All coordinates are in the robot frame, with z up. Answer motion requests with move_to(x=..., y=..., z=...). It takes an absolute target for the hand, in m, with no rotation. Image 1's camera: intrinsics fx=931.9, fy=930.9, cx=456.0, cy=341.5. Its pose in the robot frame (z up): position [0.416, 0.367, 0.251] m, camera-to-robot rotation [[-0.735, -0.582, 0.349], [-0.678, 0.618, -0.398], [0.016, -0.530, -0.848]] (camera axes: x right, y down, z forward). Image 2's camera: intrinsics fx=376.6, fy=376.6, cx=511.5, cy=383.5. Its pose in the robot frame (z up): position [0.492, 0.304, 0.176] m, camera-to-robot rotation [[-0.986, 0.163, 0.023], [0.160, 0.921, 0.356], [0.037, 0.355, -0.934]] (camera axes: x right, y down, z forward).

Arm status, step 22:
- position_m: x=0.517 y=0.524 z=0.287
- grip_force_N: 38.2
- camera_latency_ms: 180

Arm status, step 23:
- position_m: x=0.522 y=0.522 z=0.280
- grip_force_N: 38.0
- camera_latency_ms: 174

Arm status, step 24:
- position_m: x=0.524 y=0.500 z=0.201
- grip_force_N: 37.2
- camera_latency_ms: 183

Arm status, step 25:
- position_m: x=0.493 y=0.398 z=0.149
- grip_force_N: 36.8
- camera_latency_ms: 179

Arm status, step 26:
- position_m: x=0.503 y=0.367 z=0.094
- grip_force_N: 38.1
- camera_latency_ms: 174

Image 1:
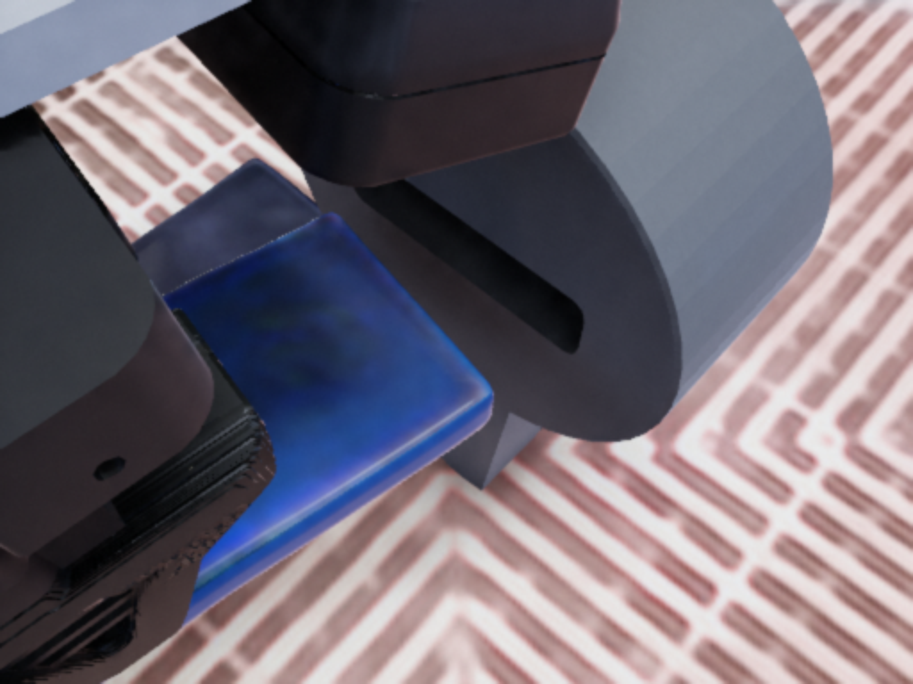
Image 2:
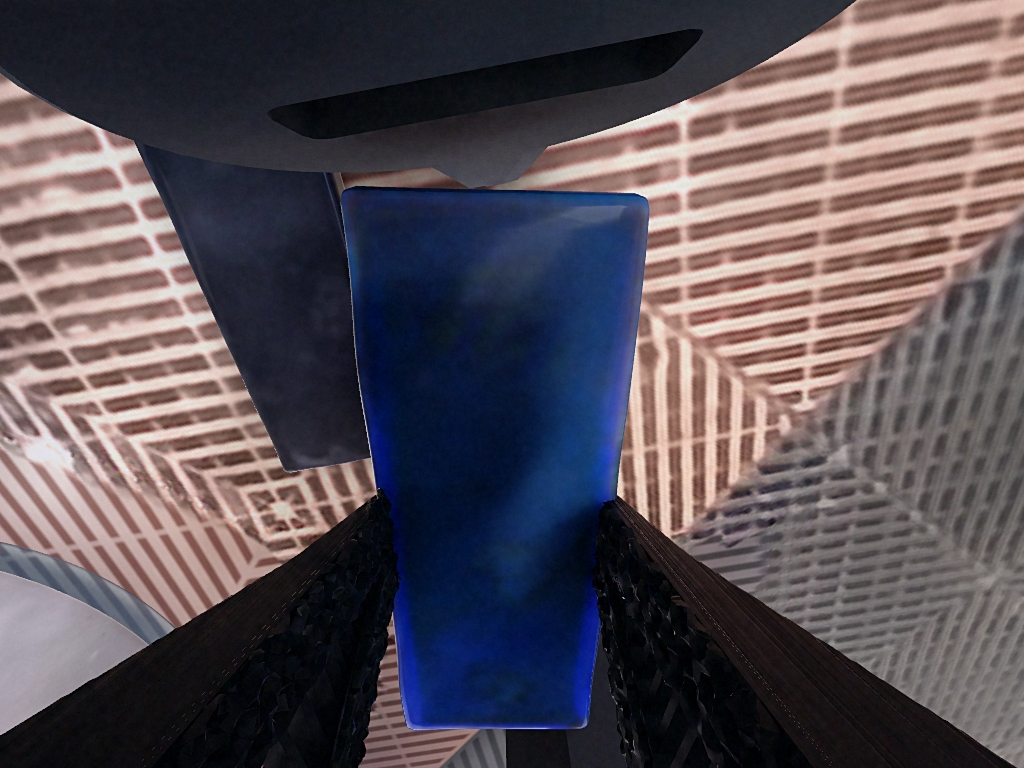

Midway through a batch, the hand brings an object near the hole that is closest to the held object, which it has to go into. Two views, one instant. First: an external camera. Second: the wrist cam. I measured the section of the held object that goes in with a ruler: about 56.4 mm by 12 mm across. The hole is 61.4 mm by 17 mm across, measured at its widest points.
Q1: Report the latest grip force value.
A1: 38.1 N
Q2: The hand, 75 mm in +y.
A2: move_to(x=0.503, y=0.442, z=0.094)
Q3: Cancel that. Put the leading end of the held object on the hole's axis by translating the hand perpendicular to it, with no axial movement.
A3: move_to(x=0.503, y=0.367, z=0.102)
